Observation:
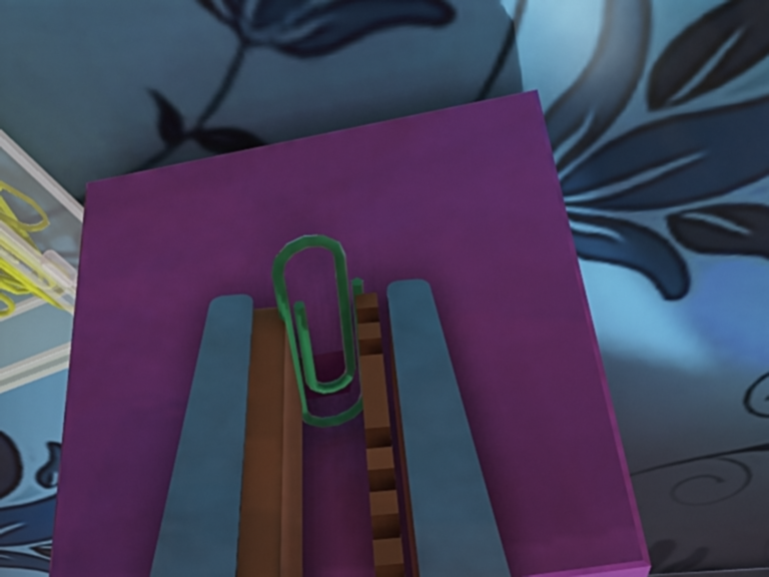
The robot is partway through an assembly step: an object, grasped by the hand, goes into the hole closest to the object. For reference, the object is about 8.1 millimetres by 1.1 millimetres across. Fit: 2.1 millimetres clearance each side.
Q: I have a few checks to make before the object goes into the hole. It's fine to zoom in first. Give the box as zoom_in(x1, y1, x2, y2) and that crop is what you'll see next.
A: zoom_in(100, 187, 490, 577)
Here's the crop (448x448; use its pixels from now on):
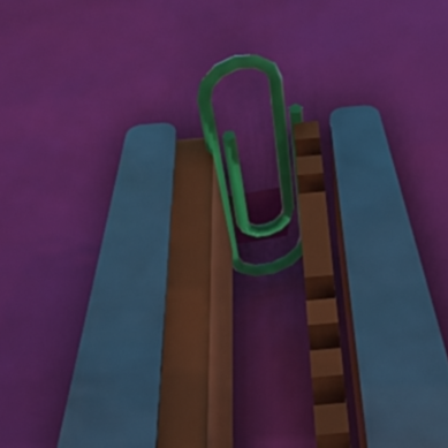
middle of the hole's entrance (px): [231, 219]
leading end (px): [272, 271]
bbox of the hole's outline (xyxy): [171, 185, 293, 254]
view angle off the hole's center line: 28°
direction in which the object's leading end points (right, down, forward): [0.03, 0.66, 0.75]
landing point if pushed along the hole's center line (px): [275, 275]
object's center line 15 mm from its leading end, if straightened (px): [228, 211]
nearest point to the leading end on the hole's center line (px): [227, 215]

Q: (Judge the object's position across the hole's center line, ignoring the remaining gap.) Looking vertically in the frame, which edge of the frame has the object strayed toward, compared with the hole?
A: The bottom edge

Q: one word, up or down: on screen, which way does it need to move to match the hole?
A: up

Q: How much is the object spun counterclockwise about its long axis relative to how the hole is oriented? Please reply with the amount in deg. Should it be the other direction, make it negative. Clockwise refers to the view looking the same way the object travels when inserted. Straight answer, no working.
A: 15

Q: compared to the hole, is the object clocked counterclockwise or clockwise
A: counterclockwise

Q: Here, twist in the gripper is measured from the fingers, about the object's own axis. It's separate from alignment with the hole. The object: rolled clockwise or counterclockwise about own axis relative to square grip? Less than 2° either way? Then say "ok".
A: counterclockwise

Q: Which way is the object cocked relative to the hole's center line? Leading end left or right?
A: left

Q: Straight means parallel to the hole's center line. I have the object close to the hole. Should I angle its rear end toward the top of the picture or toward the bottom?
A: Bottom

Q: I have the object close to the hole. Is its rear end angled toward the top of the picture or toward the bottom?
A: Top
